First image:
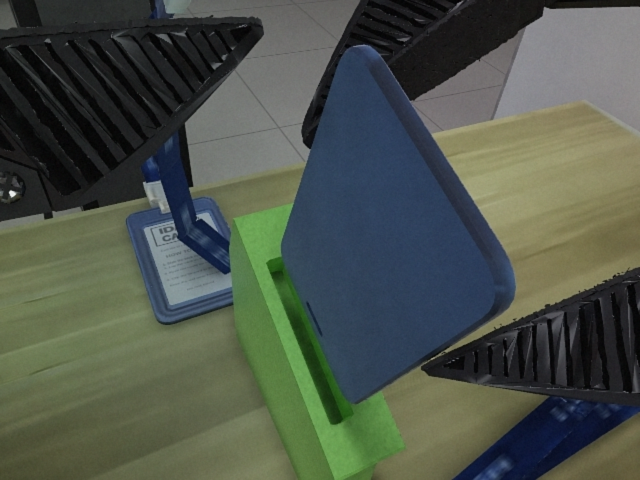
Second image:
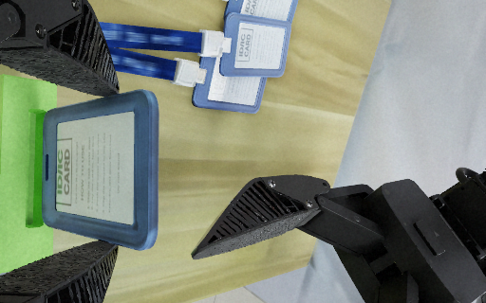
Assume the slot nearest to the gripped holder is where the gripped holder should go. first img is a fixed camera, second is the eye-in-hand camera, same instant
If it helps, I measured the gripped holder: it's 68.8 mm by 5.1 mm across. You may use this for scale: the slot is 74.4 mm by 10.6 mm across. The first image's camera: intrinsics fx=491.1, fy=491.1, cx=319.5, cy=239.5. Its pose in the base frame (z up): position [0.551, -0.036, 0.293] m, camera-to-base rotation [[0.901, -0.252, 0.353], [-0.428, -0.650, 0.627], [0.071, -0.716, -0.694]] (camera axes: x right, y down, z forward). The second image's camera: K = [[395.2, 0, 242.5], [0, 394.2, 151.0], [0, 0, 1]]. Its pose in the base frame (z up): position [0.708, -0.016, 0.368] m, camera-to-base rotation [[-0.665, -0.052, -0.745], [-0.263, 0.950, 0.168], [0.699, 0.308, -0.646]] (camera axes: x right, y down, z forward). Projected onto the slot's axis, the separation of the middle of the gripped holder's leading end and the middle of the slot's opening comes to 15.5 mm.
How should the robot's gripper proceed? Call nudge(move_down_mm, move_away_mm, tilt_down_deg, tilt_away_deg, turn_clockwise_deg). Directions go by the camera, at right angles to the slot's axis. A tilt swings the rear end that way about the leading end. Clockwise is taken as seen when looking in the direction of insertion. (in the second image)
nudge(-0.1, 0.2, -1, 1, 1)
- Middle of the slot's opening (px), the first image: (307, 334)
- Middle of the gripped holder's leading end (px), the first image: (315, 323)
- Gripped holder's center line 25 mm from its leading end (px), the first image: (330, 300)
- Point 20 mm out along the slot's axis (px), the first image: (317, 320)
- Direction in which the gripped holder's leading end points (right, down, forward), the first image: [-0.21, 0.47, 0.86]
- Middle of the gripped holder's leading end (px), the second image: (46, 167)
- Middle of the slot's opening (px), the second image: (36, 167)
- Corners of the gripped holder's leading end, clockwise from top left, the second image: (42, 117), (51, 118), (49, 217), (40, 218)
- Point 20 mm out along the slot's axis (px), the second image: (49, 167)
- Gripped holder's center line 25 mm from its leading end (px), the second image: (64, 167)
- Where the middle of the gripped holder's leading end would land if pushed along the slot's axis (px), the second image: (35, 167)
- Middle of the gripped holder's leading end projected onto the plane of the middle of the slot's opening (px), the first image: (308, 334)
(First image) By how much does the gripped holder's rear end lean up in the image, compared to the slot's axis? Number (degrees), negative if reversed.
1
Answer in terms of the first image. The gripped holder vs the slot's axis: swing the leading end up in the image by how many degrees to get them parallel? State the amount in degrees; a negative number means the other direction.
1
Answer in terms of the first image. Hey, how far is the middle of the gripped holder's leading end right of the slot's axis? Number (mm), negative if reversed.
0
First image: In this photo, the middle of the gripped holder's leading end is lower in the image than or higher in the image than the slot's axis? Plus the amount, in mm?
0 mm
